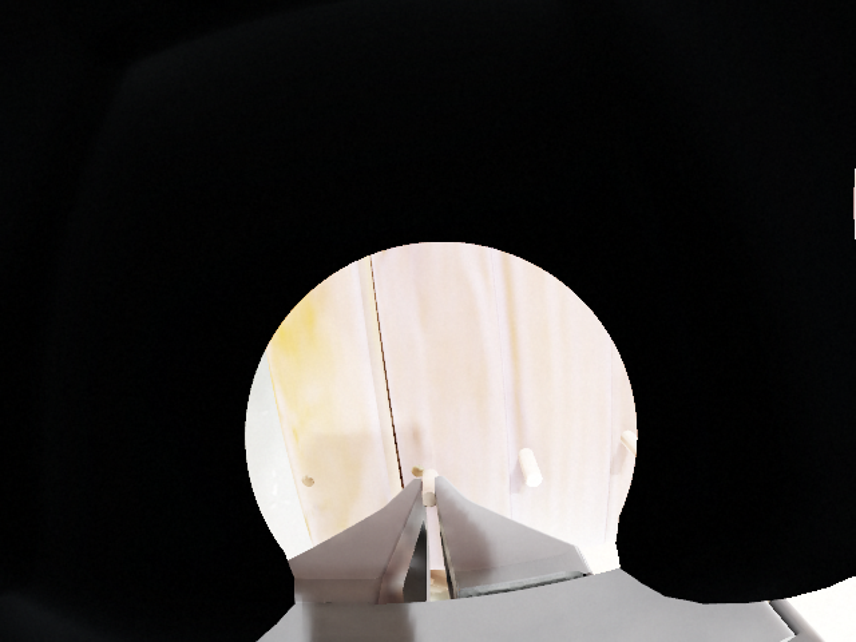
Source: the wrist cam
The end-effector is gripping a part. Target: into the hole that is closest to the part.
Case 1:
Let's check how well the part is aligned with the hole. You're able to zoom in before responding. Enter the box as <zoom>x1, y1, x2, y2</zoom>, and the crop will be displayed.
<zoom>360, 420, 500, 560</zoom>
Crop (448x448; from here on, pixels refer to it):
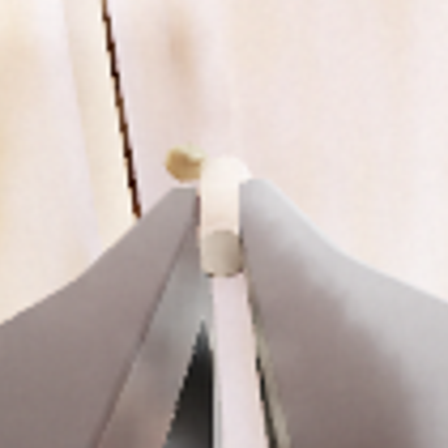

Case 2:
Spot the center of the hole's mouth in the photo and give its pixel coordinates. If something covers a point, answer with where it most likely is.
(187, 162)

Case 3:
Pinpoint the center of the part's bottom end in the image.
(225, 178)

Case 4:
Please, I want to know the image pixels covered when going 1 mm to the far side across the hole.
7.3

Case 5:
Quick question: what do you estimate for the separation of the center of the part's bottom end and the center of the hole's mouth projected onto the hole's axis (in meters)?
0.004

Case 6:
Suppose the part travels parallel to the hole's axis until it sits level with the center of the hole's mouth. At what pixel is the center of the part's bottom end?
(227, 161)

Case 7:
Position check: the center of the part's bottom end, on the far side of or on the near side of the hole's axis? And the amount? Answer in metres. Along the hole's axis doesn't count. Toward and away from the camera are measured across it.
0.001 m to the near side

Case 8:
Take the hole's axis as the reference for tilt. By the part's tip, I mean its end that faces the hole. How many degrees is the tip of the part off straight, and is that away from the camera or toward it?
16°, away from the camera

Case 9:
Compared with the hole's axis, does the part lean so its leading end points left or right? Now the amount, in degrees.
0°
